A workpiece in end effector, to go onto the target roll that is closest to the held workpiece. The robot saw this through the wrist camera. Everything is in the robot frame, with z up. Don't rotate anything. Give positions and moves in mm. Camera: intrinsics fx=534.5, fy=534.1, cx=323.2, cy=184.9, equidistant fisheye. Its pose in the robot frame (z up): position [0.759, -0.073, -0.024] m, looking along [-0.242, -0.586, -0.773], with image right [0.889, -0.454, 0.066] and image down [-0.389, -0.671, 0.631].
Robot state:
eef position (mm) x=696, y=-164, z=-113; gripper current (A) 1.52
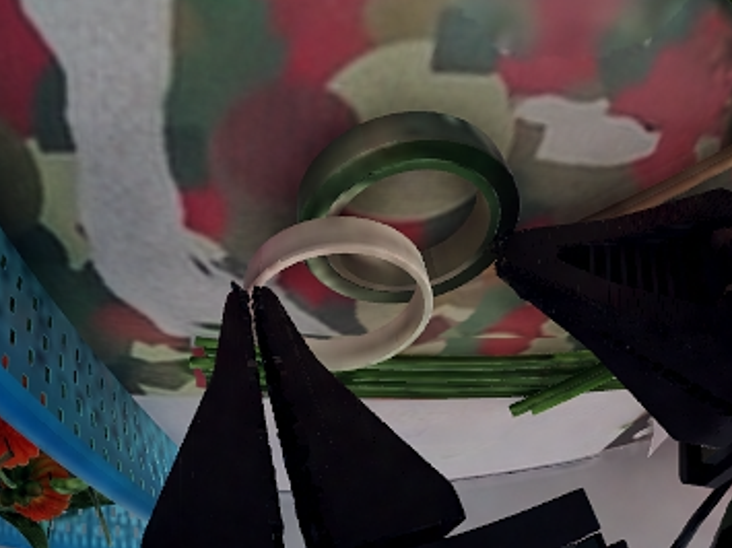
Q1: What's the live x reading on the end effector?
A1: 696 mm
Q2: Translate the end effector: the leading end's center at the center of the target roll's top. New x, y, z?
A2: x=720, y=-165, z=-122
